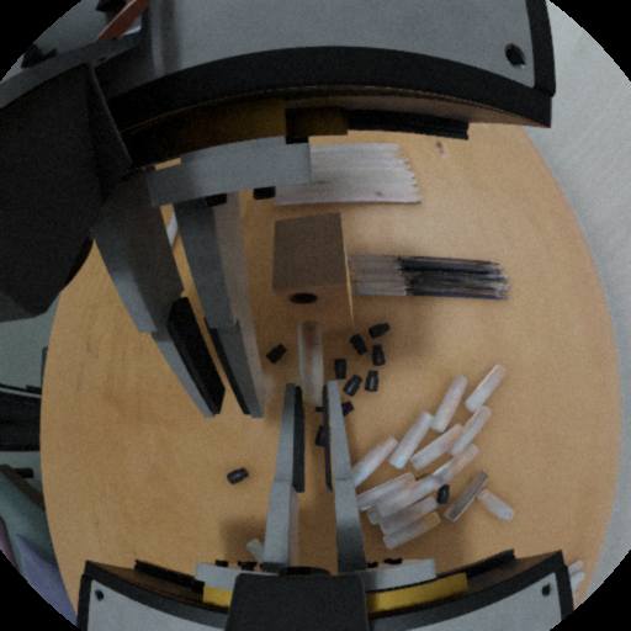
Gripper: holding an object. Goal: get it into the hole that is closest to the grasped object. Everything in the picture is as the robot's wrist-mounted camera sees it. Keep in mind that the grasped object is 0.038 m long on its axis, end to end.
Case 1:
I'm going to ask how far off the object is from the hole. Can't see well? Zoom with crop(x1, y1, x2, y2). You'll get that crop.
crop(220, 260, 380, 420)
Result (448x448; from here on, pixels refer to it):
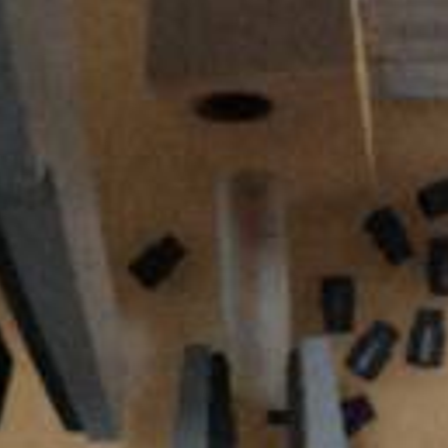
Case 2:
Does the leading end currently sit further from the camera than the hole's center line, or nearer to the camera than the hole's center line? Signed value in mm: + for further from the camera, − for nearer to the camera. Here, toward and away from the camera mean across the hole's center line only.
+10.8
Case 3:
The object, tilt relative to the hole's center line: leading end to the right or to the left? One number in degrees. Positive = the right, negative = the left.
-0.5
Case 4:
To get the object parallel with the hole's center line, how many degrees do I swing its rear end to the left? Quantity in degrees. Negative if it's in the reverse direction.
+0.5
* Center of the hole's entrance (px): x=233, y=108
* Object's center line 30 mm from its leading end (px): x=258, y=359
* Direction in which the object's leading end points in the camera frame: [-0.04, -0.96, 0.29]
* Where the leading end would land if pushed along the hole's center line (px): x=249, y=131
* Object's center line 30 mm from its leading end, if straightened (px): x=256, y=359
